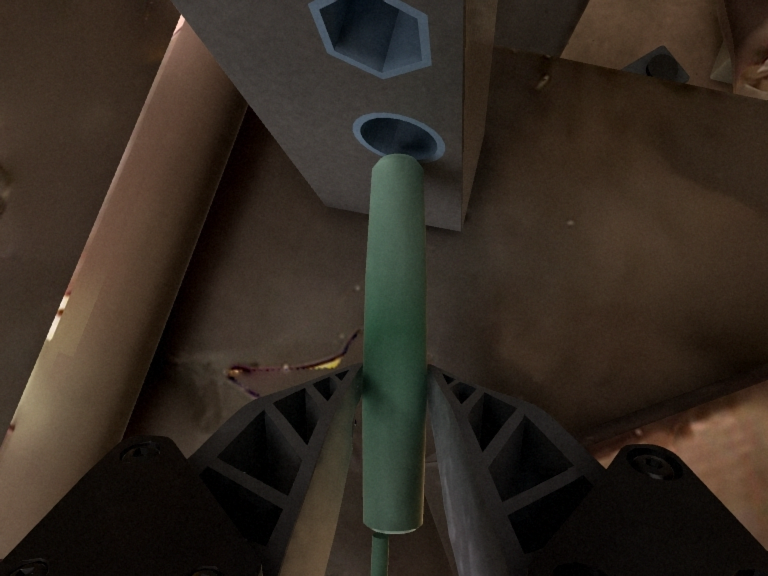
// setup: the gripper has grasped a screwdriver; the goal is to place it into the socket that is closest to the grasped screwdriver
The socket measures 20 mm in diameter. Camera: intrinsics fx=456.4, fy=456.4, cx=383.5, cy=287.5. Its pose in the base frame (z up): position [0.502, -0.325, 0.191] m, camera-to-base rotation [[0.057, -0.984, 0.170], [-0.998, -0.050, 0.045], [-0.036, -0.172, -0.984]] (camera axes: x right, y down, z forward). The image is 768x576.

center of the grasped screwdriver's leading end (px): [397, 159]
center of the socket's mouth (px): [398, 140]
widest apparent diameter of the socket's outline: 80 px
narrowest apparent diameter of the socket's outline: 38 px
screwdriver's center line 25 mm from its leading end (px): [396, 247]
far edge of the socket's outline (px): [394, 157]
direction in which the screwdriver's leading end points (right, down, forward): [0.02, -0.98, 0.18]
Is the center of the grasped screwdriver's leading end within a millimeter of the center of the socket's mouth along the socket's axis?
yes
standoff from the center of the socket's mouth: 0.9 mm
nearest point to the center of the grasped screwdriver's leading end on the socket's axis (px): [397, 143]
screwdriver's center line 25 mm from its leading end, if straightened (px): [375, 245]
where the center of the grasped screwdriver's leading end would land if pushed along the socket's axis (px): [398, 156]
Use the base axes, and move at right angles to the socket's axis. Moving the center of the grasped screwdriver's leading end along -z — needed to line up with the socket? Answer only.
no
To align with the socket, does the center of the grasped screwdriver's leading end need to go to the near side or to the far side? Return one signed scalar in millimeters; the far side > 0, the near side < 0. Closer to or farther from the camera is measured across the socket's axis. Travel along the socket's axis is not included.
-8.8
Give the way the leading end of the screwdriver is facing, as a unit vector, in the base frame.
[1.00, 0.03, -0.01]
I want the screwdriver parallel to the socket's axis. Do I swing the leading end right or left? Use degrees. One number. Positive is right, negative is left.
+13
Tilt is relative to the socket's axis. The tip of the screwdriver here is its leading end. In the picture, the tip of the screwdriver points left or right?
left
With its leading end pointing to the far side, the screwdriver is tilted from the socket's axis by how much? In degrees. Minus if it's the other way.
+2
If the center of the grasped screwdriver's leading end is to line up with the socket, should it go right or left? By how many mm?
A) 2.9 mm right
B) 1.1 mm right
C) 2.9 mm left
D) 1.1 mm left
D
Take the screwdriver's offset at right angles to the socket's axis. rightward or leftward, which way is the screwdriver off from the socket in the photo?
rightward
